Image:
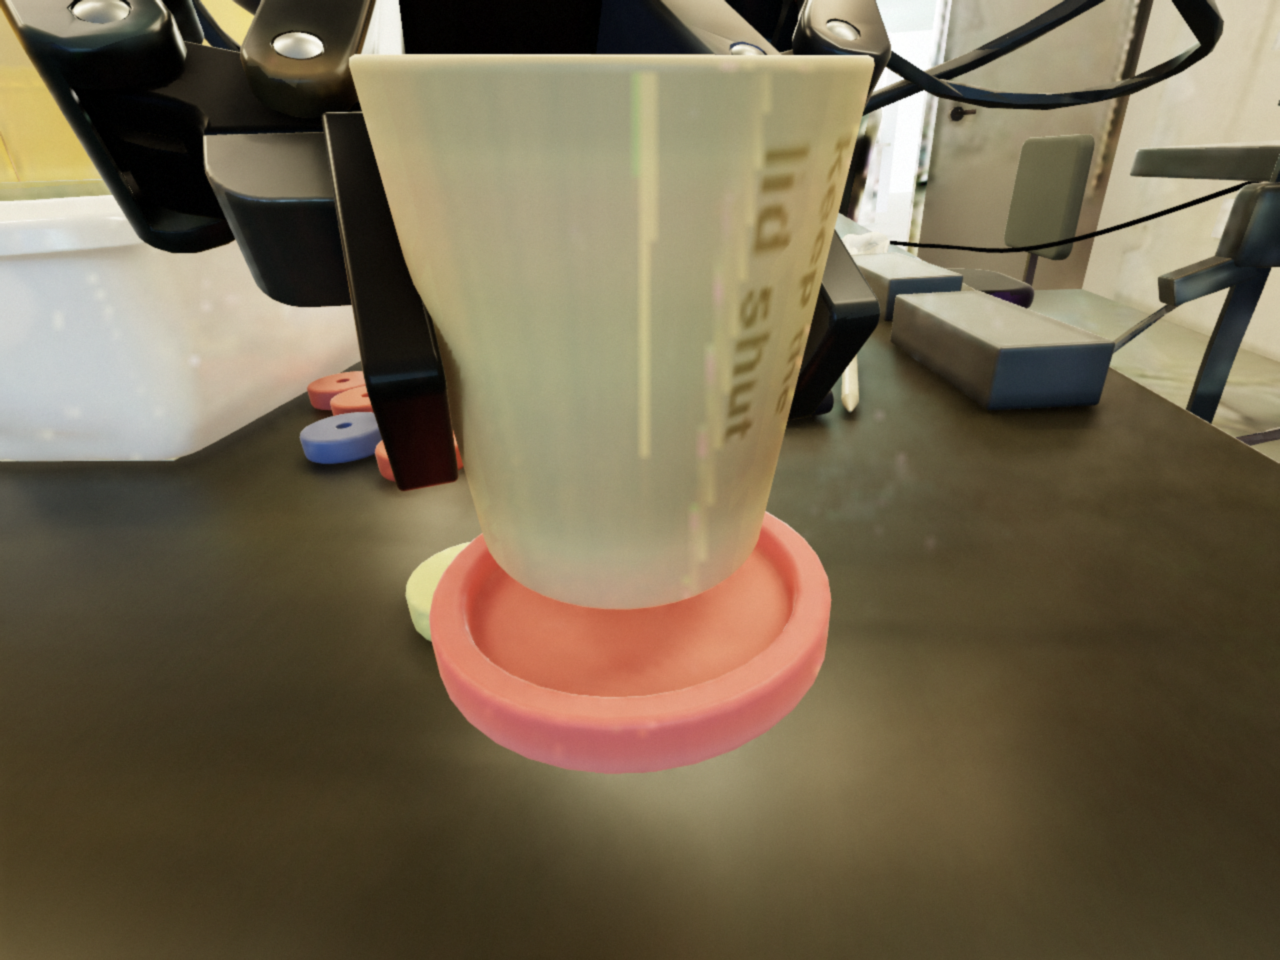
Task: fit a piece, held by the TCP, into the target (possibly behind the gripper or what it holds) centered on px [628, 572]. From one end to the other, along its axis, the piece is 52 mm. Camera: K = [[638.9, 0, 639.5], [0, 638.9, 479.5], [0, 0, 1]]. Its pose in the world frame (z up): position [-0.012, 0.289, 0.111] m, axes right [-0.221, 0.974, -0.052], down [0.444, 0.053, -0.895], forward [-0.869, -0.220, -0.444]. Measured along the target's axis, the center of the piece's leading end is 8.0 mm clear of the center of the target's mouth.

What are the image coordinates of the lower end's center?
(622, 513)
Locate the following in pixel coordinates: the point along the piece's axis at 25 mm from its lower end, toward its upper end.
(619, 339)
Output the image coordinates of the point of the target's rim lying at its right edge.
(791, 559)
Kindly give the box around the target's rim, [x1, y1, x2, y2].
[462, 495, 794, 694]
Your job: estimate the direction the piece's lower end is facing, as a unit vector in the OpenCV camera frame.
[0.00, 0.83, 0.55]
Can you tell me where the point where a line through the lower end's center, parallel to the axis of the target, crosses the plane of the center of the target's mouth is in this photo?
(626, 562)
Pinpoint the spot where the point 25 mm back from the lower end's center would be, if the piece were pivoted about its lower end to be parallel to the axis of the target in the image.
(609, 331)
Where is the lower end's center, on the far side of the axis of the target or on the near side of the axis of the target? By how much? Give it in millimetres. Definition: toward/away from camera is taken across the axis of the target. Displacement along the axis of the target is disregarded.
3 mm to the far side
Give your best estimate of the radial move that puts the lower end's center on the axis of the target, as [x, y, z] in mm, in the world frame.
[2.4, 1.0, 0.0]
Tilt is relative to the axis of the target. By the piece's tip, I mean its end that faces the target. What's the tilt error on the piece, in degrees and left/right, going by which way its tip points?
3° left
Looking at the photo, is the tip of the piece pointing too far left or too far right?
It's pointing too far left.
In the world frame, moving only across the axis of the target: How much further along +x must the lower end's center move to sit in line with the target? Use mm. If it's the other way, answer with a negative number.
2
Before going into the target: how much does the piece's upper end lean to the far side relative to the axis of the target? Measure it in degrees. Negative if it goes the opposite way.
-7
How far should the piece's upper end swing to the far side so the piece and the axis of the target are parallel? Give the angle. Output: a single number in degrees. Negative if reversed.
7
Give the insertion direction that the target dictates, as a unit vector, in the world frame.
[0.00, 0.00, -1.00]
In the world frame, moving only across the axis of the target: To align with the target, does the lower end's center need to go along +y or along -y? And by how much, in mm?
1 mm +y
